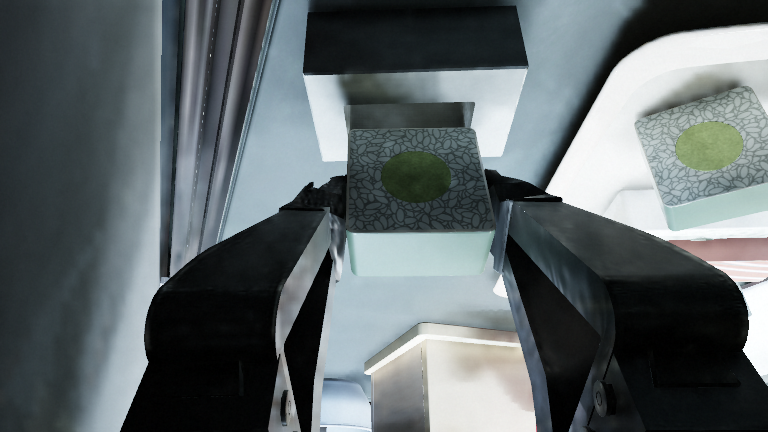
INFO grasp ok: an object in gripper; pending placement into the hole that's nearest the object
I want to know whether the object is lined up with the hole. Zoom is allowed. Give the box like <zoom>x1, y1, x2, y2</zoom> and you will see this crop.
<zoom>270, 70, 530, 330</zoom>
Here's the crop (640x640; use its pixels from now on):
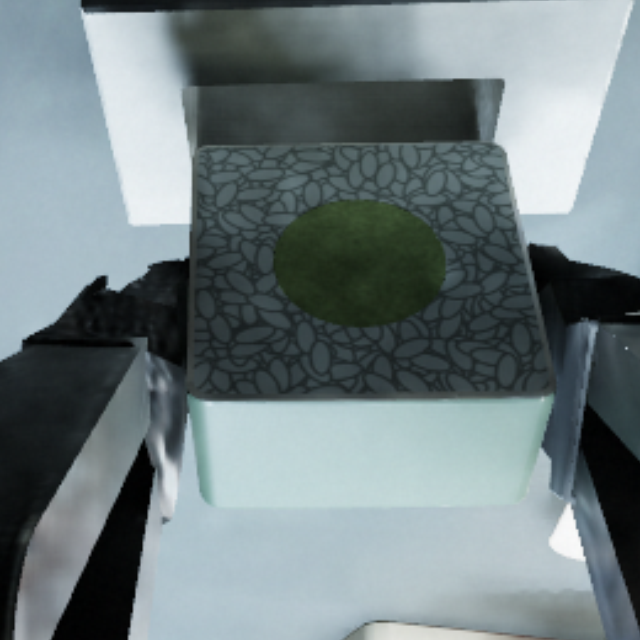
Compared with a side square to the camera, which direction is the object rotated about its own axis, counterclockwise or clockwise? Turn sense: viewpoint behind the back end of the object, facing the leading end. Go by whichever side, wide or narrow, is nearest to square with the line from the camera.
Clockwise
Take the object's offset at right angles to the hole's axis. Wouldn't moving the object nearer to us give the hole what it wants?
Yes
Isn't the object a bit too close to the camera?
No
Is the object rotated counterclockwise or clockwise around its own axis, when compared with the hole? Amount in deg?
Clockwise, 1°
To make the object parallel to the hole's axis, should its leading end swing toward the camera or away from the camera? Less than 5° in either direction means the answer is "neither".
Toward
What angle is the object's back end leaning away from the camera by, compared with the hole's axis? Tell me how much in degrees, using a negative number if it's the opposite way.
-7
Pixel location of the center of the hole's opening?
(341, 142)
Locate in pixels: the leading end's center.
(346, 200)
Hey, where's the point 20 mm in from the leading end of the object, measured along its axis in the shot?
(353, 328)
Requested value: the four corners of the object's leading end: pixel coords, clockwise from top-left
(192, 142), (504, 137), (484, 252), (203, 257)
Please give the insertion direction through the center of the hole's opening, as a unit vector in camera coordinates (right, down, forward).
[-0.02, -0.87, 0.49]
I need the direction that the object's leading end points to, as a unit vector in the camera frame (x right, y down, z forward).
[-0.01, -0.80, 0.60]
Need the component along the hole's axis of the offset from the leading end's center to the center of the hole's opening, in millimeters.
8 mm
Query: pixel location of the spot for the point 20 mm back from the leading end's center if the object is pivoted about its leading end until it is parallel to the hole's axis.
(353, 341)
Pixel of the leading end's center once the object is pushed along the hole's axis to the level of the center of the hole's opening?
(343, 151)
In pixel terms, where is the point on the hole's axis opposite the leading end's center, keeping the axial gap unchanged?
(343, 192)
